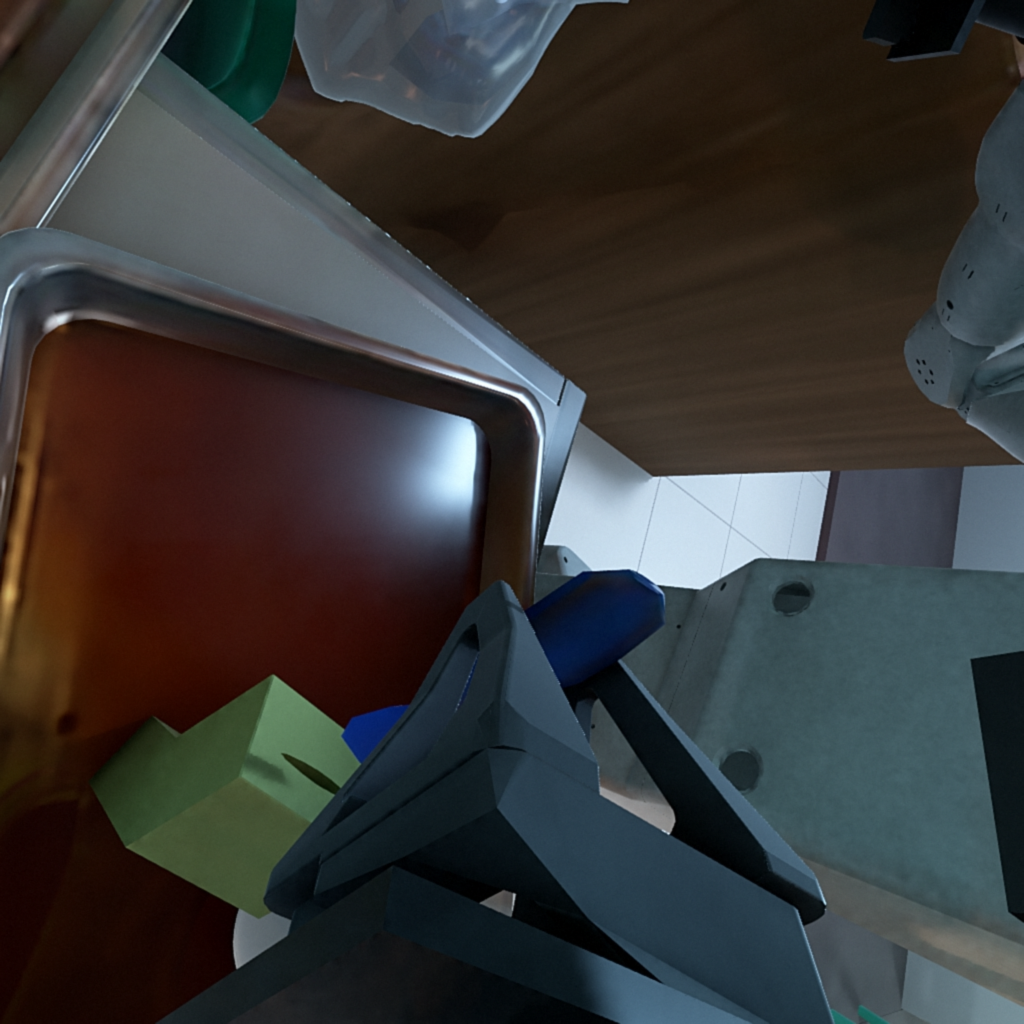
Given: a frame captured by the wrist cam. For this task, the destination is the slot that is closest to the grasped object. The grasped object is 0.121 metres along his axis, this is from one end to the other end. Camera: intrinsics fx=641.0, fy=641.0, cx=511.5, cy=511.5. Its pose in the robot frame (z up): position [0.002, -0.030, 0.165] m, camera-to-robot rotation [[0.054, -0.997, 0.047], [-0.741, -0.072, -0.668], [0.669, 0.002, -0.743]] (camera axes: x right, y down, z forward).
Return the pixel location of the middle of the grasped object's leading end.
(366, 761)
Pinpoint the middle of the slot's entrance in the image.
(318, 778)
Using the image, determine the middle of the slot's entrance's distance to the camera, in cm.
25.4 cm
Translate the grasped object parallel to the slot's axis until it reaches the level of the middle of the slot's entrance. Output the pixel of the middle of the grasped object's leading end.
(305, 797)
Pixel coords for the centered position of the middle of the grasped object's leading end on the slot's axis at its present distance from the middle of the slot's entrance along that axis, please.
(376, 743)
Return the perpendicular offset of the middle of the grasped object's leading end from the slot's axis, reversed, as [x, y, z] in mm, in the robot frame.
[2.8, -7.5, -6.7]
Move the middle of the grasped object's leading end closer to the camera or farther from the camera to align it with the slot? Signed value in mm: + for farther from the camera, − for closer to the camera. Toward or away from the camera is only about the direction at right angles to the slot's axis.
9.9
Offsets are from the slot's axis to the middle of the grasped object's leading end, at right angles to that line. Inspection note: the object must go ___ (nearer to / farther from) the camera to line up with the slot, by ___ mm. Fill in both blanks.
Farther from, 9.9 mm
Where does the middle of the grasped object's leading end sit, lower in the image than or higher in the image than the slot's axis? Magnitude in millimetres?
lower, 3.4 mm
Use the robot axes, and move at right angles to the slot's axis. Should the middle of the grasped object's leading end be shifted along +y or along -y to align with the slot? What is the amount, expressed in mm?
-y, 7.5 mm
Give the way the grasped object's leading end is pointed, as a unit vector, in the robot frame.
[-0.54, 0.07, -0.84]
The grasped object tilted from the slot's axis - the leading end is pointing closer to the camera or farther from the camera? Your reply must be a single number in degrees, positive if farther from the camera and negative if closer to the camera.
21
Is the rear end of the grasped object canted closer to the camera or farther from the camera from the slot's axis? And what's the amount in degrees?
closer, 21 degrees
